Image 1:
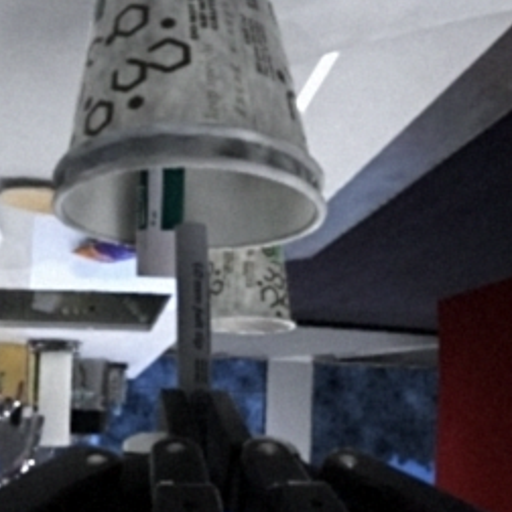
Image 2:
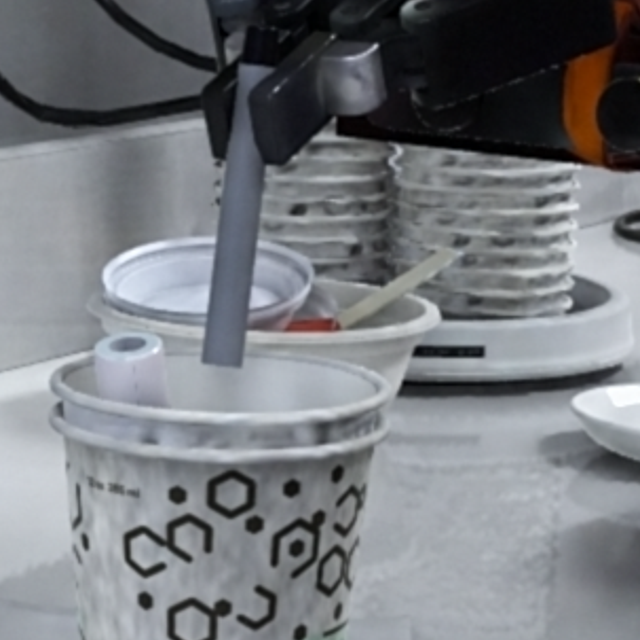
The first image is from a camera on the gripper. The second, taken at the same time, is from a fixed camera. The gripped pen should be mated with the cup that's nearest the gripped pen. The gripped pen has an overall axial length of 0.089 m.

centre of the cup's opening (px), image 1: (189, 216)
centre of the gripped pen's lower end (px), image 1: (190, 229)
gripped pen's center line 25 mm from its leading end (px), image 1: (192, 300)
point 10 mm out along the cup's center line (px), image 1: (189, 245)
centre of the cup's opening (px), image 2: (219, 380)
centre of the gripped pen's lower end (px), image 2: (221, 365)
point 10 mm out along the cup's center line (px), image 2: (220, 343)
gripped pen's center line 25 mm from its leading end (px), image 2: (232, 270)
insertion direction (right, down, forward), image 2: [-0.02, 0.98, 0.18]
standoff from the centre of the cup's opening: 4.3 mm
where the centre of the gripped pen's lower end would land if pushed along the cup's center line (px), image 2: (220, 381)
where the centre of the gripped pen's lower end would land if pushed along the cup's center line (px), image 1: (190, 217)
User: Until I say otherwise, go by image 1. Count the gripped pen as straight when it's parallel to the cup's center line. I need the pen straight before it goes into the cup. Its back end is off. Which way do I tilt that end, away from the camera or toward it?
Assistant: Away from the camera.
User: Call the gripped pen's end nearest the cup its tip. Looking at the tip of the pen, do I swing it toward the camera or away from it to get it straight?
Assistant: Toward
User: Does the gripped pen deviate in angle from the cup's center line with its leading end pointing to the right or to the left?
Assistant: left
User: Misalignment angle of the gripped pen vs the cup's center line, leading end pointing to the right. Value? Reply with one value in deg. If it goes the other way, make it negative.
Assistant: -2
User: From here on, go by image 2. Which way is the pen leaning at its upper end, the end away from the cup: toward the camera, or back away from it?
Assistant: Back away from it
